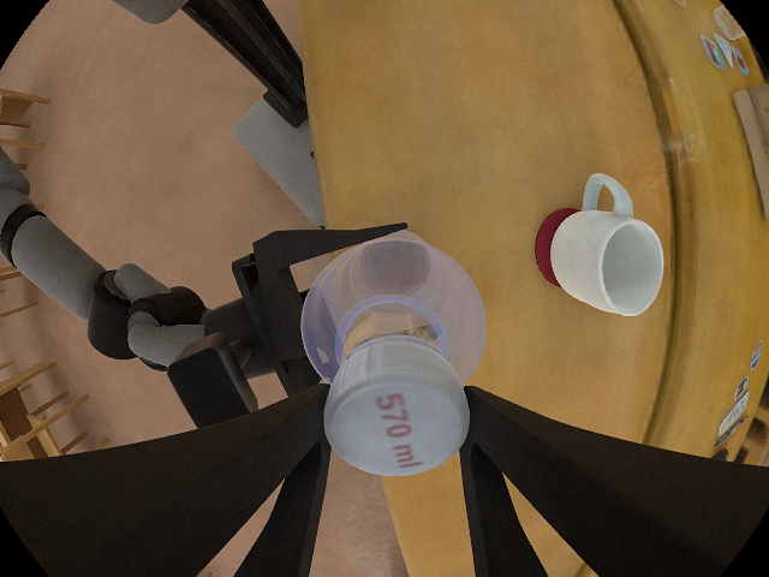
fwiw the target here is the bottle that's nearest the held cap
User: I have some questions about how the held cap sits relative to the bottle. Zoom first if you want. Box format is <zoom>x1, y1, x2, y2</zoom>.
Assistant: <zoom>280, 290, 470, 480</zoom>
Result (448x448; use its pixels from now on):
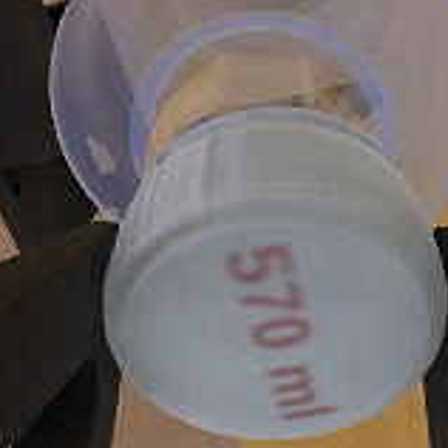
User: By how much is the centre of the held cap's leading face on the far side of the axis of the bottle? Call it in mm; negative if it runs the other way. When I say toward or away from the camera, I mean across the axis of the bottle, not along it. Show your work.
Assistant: Leading end at (274, 229), bottle at (256, 200)
Gap along the axis ≈ 1.9 mm
Pushed straight on, it lands at (274, 221)
Its miss has a component of 20.9 px to the far side
Scale that way ≈ 7.52 px/mm
Offset = 20.9 / 7.52 = 2.8 mm
Answer: 2.8
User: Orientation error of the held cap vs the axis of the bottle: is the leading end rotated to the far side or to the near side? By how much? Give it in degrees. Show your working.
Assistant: Leading end at (274, 229)
10 mm back along its center line: (275, 285)
If it were straight, that would be at (273, 278)
The difference has a component of 7.1 px to the far side
At about 7.95 px/mm, that's 7.1 / 7.95 = 0.9 mm
Its back end leans asin(0.9 / 10) = 5° that way, so its leading end points to the near side
Answer: near side, 5°
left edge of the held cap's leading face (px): (133, 223)
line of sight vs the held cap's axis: 35°
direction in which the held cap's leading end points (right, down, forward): [0.02, -0.29, 0.96]
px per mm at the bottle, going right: 8.8
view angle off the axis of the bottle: 28°
